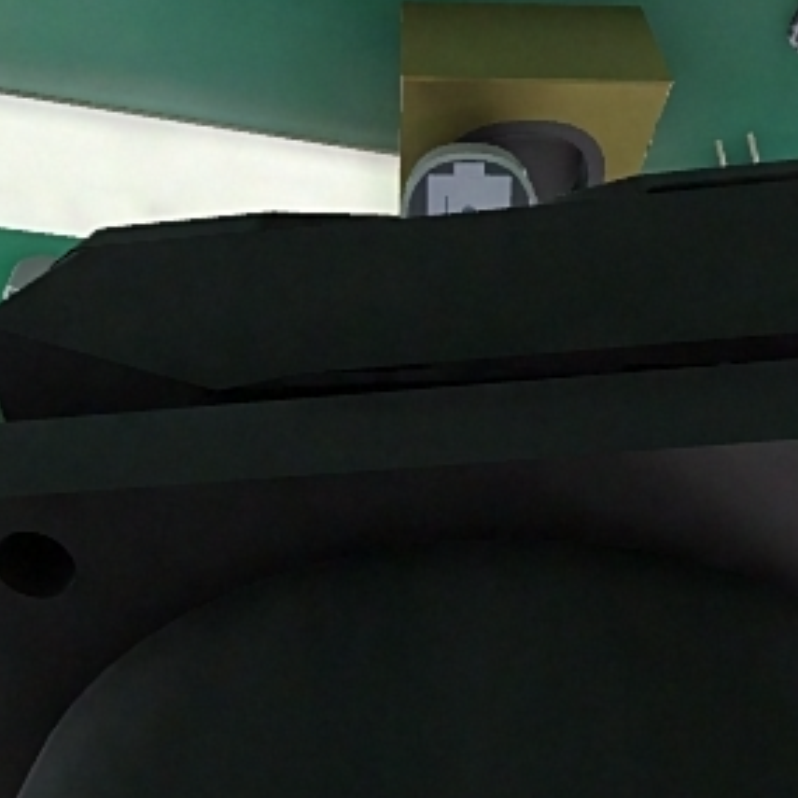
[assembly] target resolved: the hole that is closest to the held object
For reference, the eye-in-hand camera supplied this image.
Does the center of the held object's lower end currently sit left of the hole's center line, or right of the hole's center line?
left

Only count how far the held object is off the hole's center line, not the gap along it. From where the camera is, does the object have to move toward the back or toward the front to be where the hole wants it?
back

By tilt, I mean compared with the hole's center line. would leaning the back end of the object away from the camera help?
yes

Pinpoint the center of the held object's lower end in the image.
[468, 214]

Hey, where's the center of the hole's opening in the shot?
[518, 191]

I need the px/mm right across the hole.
4.8

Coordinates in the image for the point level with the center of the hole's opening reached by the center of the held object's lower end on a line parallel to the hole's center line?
[465, 179]
